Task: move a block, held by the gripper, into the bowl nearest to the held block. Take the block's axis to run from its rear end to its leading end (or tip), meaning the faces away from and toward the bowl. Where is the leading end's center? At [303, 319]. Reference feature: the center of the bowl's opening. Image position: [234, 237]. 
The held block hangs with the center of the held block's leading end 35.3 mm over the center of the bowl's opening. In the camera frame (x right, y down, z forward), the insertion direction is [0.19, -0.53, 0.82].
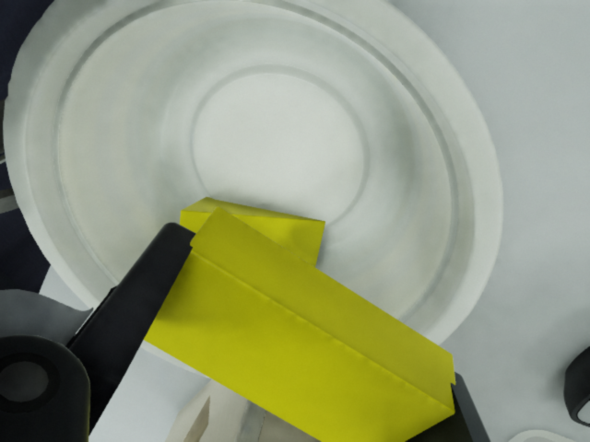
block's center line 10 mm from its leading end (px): [293, 354]
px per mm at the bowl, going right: 3.2
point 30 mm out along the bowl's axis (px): [197, 303]
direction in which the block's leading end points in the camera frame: [0.22, -0.53, 0.82]
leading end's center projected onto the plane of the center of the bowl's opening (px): [324, 233]
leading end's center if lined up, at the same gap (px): [189, 318]

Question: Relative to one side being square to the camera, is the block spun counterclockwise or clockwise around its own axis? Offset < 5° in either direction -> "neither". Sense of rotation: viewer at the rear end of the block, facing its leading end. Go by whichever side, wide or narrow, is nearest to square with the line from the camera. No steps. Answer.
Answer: clockwise

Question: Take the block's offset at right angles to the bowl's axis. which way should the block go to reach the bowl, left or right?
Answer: left

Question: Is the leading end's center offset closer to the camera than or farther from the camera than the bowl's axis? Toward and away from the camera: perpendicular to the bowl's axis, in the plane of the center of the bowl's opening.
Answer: closer

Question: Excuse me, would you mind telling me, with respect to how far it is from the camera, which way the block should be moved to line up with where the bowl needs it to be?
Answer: Farther from the camera
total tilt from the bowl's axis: 2°
